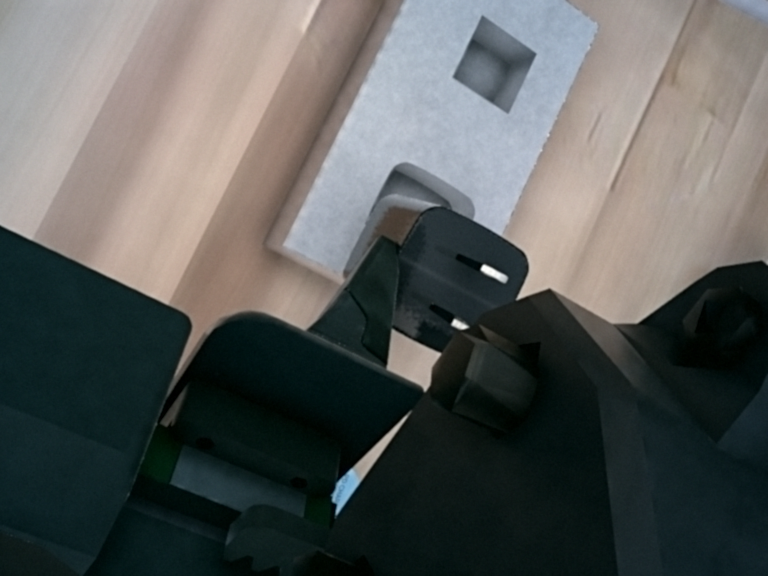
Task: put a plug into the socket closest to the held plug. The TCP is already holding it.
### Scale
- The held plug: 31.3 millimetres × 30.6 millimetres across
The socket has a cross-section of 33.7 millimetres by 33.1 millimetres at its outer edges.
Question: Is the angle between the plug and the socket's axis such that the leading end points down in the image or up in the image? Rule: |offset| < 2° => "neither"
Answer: up

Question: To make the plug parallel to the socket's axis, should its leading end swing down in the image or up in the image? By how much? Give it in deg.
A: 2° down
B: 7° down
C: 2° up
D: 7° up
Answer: B

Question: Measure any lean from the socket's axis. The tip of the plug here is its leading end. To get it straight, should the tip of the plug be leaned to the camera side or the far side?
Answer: Lean it 5° to the camera side.

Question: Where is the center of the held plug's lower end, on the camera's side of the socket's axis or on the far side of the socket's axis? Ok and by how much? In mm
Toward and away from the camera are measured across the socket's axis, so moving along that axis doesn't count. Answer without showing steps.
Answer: camera's side, 16.1 mm

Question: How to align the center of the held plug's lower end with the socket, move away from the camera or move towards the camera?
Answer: away

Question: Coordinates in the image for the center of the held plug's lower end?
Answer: [407, 260]

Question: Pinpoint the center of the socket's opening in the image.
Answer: [419, 224]

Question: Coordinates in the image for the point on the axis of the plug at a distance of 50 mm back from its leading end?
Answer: [473, 297]

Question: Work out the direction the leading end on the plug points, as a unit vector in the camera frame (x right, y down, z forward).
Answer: [-0.25, -0.19, 0.95]

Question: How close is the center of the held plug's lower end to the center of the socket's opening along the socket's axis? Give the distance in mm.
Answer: 30.4 mm

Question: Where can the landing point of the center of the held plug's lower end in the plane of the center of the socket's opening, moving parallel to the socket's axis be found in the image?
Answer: [372, 257]

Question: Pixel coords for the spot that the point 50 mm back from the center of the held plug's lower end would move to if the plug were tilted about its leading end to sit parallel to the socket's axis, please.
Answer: [494, 267]

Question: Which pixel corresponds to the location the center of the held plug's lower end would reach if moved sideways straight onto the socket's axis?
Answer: [460, 222]
